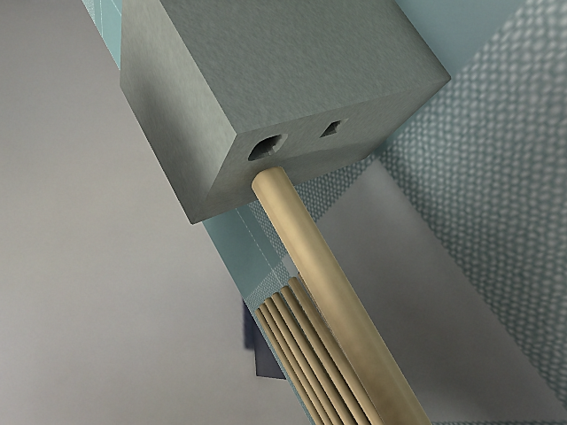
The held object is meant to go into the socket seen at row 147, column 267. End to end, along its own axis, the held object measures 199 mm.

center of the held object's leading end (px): x=265, y=175
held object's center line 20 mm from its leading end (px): x=321, y=272
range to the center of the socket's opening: 6.0 cm
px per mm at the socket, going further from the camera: 2.2
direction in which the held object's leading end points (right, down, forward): [-0.48, -0.85, 0.20]
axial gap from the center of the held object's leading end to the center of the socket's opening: 0.14 cm
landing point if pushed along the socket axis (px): x=261, y=168
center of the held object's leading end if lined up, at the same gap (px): x=272, y=154
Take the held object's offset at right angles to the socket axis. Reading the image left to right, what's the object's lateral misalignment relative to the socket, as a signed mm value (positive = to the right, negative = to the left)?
-2.7 mm
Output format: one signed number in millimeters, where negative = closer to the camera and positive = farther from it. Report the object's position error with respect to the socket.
7.6
